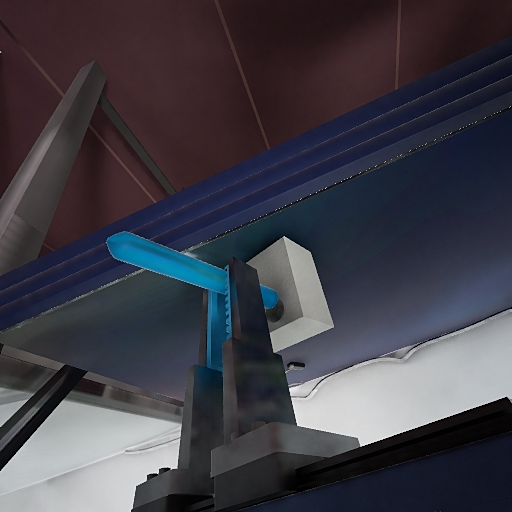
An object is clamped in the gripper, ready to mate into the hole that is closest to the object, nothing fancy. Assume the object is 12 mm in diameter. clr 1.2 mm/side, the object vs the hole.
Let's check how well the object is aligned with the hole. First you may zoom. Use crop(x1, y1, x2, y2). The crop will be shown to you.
crop(200, 230, 300, 330)
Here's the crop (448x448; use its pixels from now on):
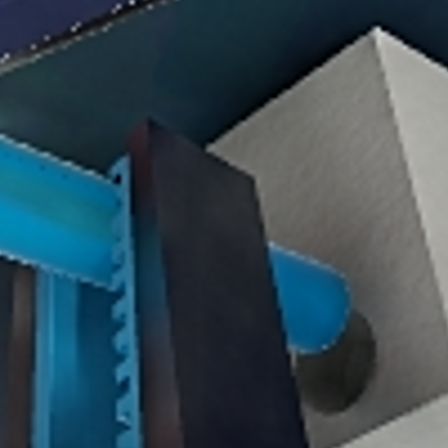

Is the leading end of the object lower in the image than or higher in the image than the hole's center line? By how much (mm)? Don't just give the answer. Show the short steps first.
Leading end at (317, 310), hole at (333, 360)
Gap along the axis ≈ 1.6 mm
Pushed straight in, it lands at (325, 313)
Its miss has a component of 41.8 px toward the top of the picture
Scale that way ≈ 7.55 px/mm
Offset = 41.8 / 7.55 = 5.5 mm
=> 5.5 mm higher

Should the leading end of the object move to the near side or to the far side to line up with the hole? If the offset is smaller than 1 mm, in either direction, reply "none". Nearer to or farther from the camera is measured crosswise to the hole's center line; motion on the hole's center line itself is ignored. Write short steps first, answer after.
Leading end at (317, 310), hole at (333, 360)
Gap along the axis ≈ 1.6 mm
Pushed straight in, it lands at (325, 313)
Its miss has a component of 22.9 px to the far side
Scale that way ≈ 5.4 px/mm
Offset = 22.9 / 5.4 = 4.2 mm
=> near side
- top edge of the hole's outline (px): (351, 308)
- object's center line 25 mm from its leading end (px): (181, 260)
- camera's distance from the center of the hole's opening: 16.9 cm
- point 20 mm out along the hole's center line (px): (226, 324)
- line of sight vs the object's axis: 45°
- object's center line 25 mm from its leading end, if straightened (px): (180, 260)
